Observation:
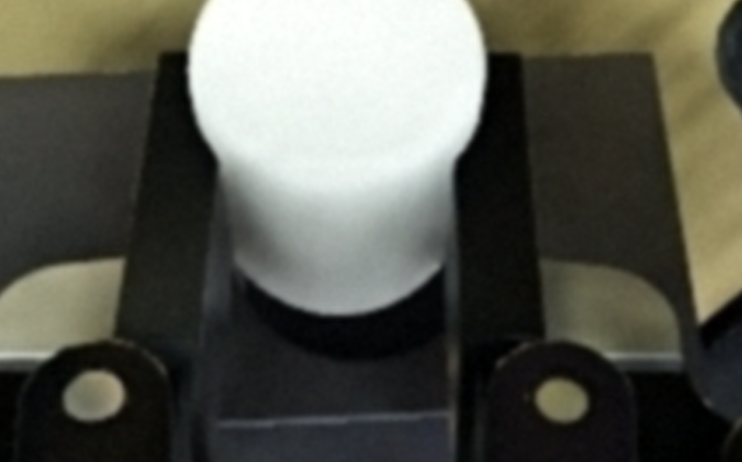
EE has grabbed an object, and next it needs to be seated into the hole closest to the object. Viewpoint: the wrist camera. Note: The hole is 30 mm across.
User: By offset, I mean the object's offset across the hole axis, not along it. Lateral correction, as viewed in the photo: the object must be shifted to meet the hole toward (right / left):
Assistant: Right
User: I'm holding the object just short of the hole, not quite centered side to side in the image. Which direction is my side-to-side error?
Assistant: Leftward.
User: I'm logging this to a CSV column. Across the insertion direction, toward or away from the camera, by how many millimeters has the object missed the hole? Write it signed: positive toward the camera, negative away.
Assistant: 1.7
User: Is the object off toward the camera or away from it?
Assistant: toward
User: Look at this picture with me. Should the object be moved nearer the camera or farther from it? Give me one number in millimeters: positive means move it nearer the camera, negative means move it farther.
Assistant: -1.7 mm
